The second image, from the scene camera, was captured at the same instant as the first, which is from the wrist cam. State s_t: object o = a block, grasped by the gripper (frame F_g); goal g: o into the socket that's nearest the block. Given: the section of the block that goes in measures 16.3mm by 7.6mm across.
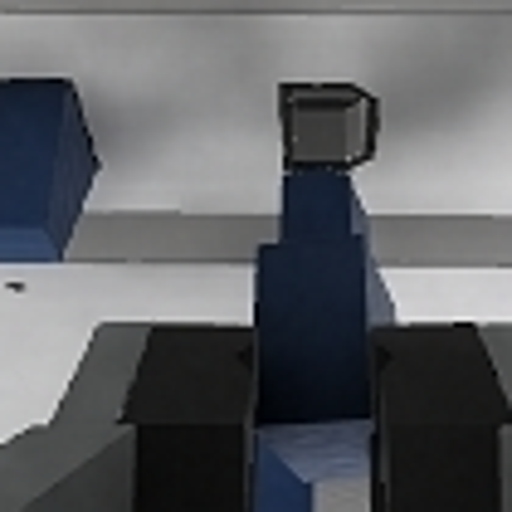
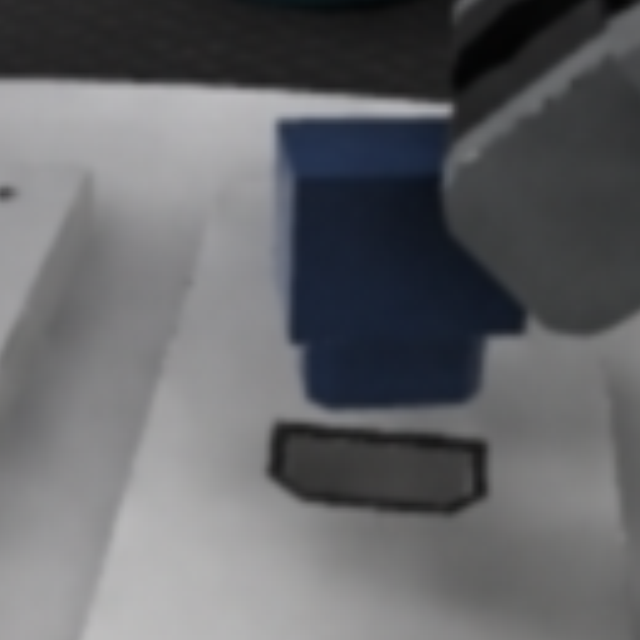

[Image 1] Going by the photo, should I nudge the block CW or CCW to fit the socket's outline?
Nudge it 14° CW.

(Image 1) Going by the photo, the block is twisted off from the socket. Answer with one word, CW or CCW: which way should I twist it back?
CW

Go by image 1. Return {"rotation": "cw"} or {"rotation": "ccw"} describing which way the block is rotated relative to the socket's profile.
{"rotation": "ccw"}

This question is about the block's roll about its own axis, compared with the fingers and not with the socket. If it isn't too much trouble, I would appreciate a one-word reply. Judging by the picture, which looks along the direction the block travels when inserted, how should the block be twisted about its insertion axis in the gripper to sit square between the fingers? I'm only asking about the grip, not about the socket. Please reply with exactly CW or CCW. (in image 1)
CW
